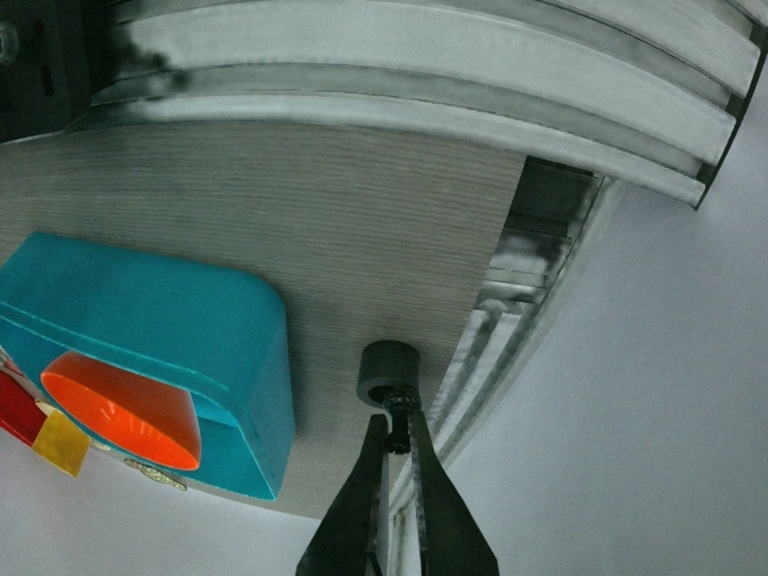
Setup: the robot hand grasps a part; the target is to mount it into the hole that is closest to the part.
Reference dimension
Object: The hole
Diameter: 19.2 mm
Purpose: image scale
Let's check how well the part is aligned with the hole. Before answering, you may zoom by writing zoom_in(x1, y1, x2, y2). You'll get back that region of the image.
zoom_in(300, 350, 440, 490)
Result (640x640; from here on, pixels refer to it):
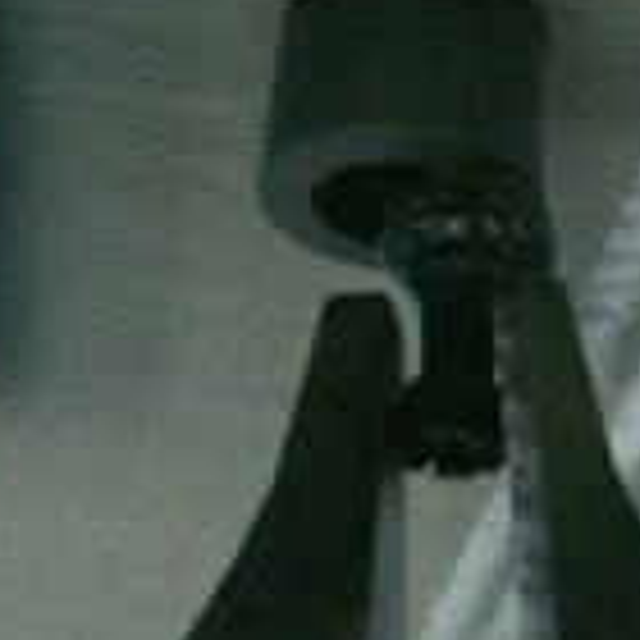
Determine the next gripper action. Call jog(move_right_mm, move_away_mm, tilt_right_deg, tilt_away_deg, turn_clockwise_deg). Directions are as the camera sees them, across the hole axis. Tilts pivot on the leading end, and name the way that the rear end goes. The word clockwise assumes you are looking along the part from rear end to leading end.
jog(-7.4, 5.7, 1, 6, 0)
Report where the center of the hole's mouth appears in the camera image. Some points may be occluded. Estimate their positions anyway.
(400, 207)
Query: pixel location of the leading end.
(471, 220)
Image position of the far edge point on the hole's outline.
(398, 249)
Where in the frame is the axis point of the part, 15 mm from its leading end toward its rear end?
(460, 345)
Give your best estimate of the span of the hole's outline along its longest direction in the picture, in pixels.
181
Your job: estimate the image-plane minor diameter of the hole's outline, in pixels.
87
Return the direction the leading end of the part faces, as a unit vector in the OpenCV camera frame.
[0.11, -0.61, 0.79]
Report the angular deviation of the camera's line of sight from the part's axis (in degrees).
55
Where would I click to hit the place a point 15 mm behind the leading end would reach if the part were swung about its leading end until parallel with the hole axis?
(462, 353)
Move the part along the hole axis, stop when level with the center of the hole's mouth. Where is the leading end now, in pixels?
(473, 187)
